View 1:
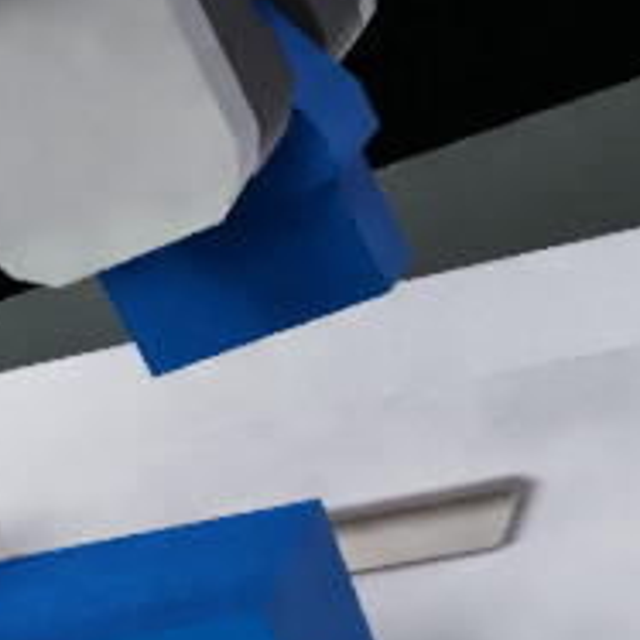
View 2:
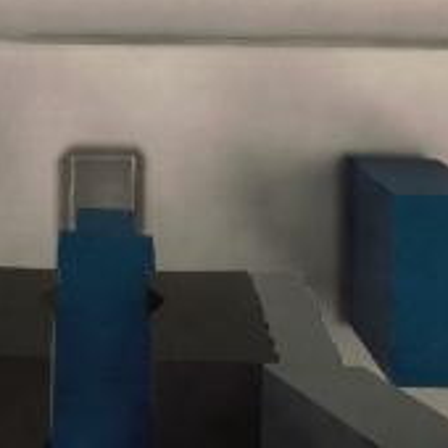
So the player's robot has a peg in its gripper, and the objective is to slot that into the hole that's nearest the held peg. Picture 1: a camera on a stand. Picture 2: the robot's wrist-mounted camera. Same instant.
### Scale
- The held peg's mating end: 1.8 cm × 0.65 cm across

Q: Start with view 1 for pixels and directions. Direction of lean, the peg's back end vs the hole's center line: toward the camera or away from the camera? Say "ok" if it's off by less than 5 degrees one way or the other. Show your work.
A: If it were straight, the peg would be seen about 72° from end-on
It's seen about 75° from end-on
Its back end leans 75 - 72 = 3° away from the camera, so its leading end points toward the camera
=> ok
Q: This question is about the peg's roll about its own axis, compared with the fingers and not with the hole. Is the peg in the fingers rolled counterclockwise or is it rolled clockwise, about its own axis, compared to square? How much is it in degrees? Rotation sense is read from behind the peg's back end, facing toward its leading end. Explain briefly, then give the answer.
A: Across its leading end, its midline runs from [166, 361] to [403, 273]
Square in the fingers, that would run from [166, 361] to [403, 273]
So it's rolled about 0°
=> 0 degrees
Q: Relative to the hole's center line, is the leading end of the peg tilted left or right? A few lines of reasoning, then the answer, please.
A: Leading end at [281, 318]
10 mm back along its center line: [214, 186]
If it were straight, that would be at [230, 181]
The difference has a component of 17.5 px left
At about 15.46 px/mm, that's 17.5 / 15.46 = 1.1 mm
Its back end leans asin(1.1 / 10) = 6° that way, so its leading end points right
=> Right
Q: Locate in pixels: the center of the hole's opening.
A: [364, 539]
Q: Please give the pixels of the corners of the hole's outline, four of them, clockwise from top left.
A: [243, 534], [520, 483], [498, 544], [211, 593]
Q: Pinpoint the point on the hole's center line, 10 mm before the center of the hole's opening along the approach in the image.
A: [316, 407]
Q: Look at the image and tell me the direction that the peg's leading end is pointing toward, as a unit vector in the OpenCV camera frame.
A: [0.47, 0.87, 0.15]
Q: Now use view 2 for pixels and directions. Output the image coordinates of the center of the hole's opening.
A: [102, 234]
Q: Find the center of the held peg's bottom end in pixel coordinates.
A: [105, 285]
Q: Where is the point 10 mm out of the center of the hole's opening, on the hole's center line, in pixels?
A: [103, 262]
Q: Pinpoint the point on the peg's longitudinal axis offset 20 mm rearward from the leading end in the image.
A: [104, 403]
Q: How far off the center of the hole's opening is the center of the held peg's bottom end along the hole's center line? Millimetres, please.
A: 16.7 mm
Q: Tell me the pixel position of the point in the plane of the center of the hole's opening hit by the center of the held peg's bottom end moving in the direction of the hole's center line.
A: [103, 234]
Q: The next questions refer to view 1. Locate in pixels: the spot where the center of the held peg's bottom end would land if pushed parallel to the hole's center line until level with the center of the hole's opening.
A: [363, 540]
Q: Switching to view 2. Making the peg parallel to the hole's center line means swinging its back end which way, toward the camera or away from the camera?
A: Toward
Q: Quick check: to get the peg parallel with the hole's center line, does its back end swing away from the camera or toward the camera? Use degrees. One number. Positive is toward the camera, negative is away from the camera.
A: 7
